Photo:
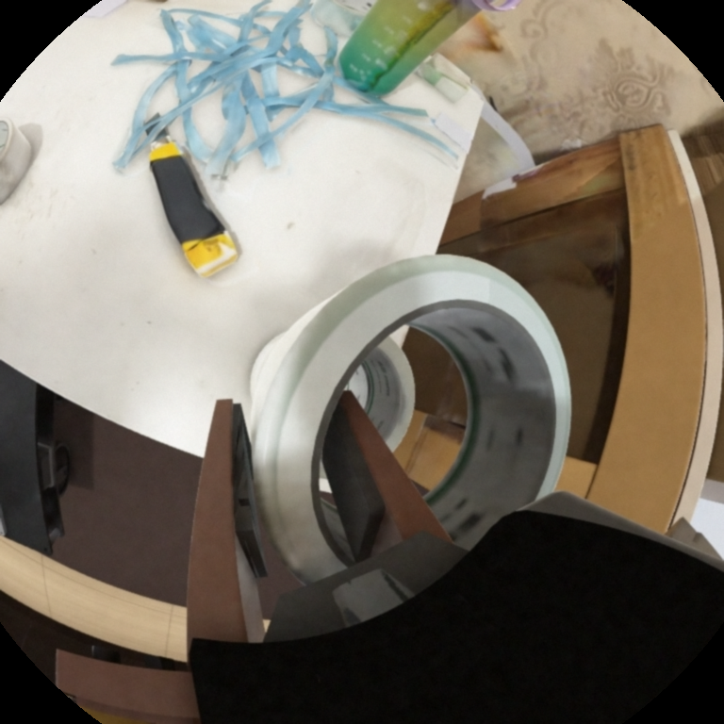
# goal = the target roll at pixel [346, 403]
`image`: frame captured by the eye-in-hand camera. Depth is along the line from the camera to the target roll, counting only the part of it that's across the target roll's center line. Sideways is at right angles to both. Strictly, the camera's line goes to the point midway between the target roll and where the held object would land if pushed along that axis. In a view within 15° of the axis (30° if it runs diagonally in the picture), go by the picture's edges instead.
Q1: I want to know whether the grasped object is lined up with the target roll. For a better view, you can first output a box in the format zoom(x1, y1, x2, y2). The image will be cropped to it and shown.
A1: zoom(140, 230, 550, 640)
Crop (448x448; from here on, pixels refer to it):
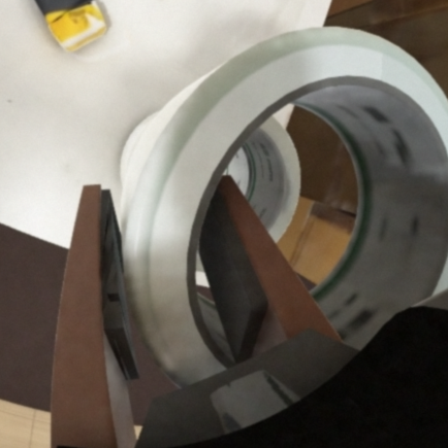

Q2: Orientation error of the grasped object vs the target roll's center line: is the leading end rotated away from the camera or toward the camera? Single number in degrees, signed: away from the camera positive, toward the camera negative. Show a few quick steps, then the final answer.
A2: Leading end at (273, 212)
30 mm back along its center line: (321, 234)
If it were straight, that would be at (327, 236)
The difference has a component of 6.4 px toward the camera
At about 2.55 px/mm, that's 6.4 / 2.55 = 2.5 mm
Its back end leans asin(2.5 / 30) = 5° that way, so its leading end points away from the camera
Answer: 5

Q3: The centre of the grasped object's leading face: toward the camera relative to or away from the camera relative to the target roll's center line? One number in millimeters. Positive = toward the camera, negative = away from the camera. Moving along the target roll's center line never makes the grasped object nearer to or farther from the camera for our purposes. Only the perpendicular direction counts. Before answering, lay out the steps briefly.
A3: Leading end at (273, 212), target roll at (225, 189)
Gap along the axis ≈ 79.3 mm
Pushed straight on, it lands at (201, 177)
Its miss has a component of 26.6 px toward the camera
Scale that way ≈ 1.6 px/mm
Offset = 26.6 / 1.6 = 16.6 mm
Answer: 16.6

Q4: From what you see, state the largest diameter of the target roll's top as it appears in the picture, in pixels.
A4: 178 px

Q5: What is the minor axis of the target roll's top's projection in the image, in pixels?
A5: 164 px

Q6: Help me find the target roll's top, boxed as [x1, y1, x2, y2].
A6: [133, 97, 301, 273]

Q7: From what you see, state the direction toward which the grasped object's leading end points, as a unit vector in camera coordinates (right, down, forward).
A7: [-0.36, -0.03, 0.93]

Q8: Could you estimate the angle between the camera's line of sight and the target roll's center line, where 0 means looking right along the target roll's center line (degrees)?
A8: 25°

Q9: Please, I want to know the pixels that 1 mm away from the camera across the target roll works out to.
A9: 1.5

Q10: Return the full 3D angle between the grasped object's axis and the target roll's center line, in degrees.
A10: 5°
